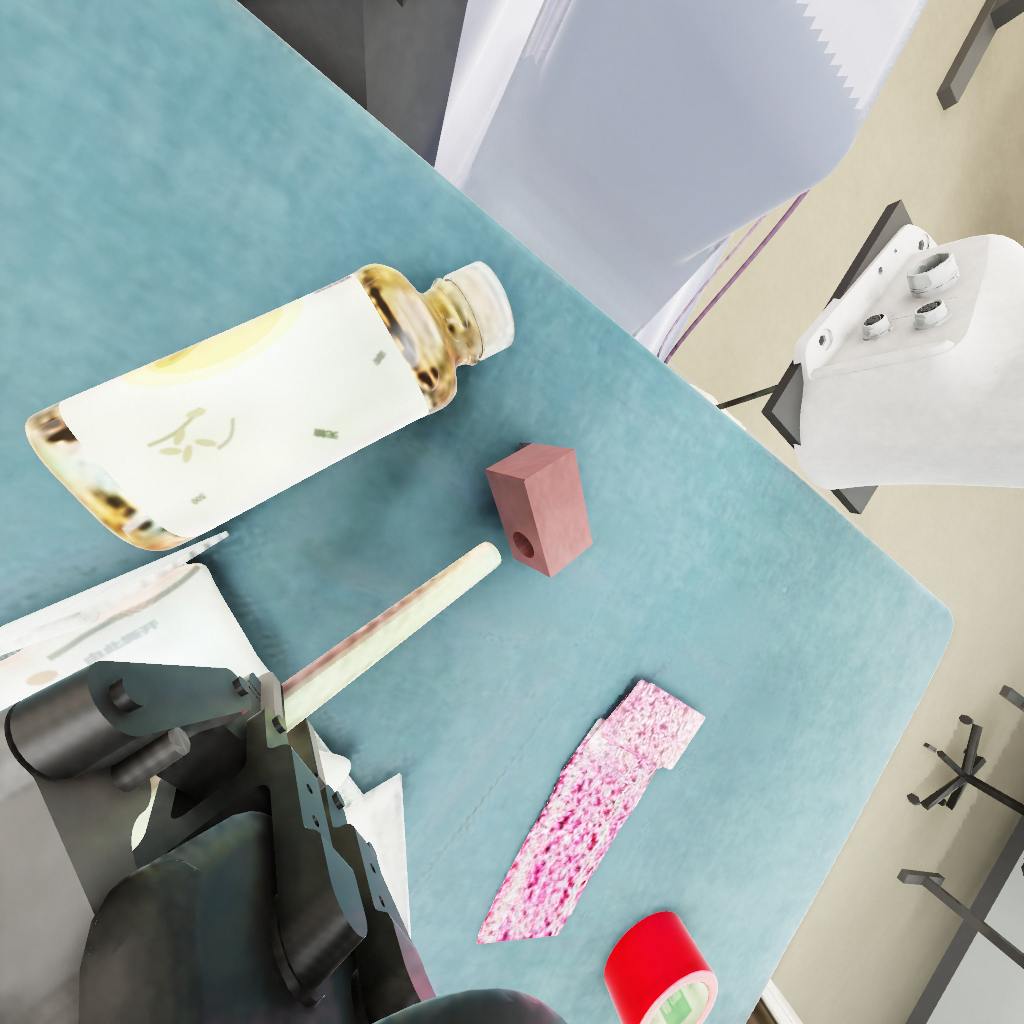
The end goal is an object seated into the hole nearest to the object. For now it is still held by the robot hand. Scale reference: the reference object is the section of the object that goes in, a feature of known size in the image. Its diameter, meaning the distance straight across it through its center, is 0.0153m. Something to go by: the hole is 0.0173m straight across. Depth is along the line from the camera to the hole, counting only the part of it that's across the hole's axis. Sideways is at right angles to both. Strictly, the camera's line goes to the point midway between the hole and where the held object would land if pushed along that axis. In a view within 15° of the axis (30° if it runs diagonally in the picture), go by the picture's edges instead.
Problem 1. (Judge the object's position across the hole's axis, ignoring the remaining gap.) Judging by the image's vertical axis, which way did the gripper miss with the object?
Up
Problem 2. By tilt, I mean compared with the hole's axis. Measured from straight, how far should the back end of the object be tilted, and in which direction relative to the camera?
6°, away from the camera
